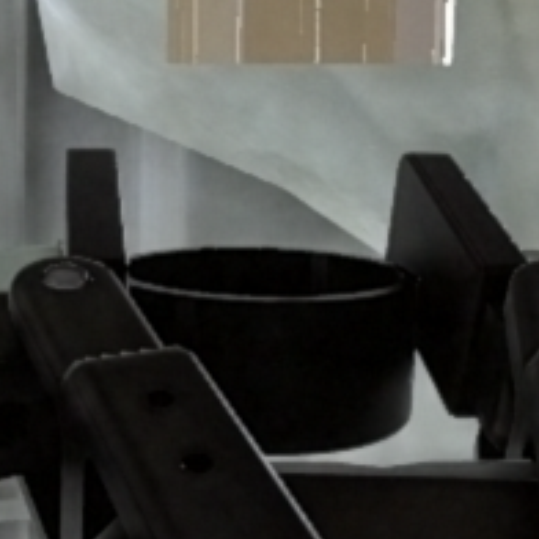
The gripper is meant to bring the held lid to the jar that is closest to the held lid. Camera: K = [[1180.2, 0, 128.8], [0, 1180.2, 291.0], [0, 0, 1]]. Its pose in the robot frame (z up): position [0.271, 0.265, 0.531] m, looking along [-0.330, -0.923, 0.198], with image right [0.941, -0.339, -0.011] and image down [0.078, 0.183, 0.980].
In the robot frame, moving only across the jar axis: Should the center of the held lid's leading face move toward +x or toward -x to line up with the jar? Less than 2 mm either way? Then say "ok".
+x
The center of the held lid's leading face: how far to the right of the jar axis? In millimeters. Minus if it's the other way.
-5.4
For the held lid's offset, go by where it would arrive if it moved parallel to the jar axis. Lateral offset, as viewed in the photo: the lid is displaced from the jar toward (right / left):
Left
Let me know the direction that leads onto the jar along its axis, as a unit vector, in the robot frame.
[0.00, 0.00, -1.00]
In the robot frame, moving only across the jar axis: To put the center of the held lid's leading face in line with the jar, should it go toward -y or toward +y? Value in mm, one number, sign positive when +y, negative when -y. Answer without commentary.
-2.0
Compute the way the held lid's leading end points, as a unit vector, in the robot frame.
[0.00, 0.00, -1.00]
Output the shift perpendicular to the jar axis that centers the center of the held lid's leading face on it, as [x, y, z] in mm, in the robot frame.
[5.1, -2.0, 0.0]
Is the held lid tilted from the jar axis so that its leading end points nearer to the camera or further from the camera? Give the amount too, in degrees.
Further, 0.3°
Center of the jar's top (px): (306, 65)
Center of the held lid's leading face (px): (259, 269)
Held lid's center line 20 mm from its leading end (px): (255, 406)
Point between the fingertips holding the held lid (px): (248, 204)
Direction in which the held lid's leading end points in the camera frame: [0.01, -0.98, -0.19]
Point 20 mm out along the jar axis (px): (300, 211)
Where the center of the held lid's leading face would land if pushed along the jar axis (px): (266, 65)
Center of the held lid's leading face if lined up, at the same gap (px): (298, 269)
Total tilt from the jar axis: 0.4°
